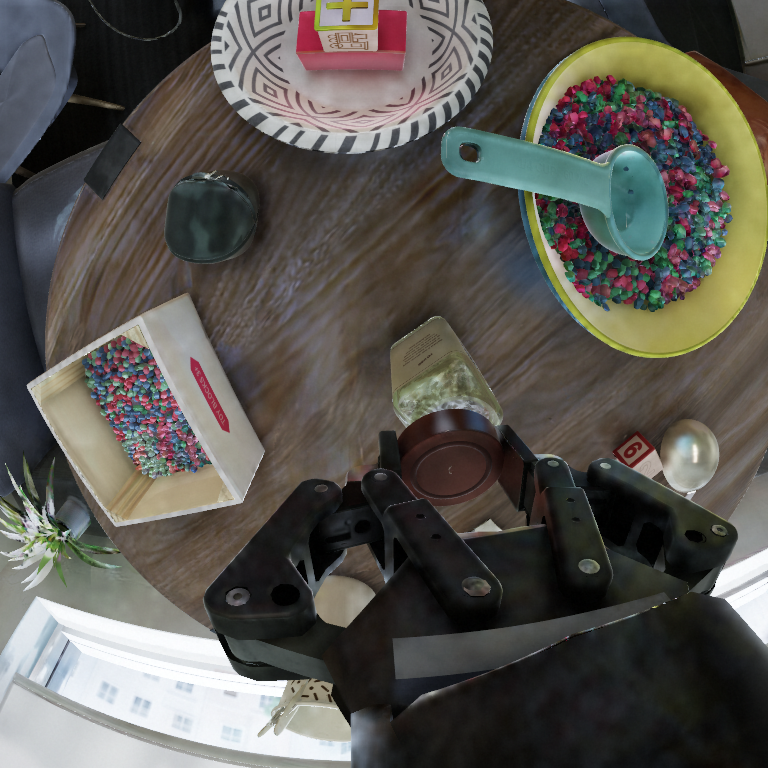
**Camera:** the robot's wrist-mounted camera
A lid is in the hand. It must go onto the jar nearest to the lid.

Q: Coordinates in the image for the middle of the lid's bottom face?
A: (446, 450)
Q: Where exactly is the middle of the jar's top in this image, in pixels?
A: (457, 435)
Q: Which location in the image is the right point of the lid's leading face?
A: (498, 435)
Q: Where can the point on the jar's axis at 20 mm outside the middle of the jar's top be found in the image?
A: (466, 462)
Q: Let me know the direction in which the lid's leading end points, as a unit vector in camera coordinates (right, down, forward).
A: [-0.05, -0.57, 0.82]
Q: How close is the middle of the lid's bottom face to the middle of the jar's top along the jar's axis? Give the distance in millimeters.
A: 6.3 mm
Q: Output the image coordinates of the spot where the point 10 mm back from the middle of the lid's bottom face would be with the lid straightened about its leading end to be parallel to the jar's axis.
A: (449, 464)
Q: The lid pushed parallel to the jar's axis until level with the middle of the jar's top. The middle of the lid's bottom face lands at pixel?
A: (444, 442)
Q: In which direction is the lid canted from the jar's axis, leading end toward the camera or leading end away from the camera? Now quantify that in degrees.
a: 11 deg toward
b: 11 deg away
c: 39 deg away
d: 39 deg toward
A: a
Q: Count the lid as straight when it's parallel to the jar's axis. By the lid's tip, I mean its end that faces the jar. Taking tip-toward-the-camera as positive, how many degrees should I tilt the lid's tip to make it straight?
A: -11 degrees
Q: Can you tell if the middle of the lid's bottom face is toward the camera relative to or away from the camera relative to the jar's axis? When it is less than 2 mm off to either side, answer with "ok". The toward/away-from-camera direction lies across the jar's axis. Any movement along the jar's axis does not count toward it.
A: ok
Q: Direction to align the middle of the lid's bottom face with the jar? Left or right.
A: Right
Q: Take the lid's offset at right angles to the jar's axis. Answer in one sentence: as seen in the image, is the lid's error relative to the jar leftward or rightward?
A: Its error is leftward.
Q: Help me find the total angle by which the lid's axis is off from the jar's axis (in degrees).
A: 11 deg
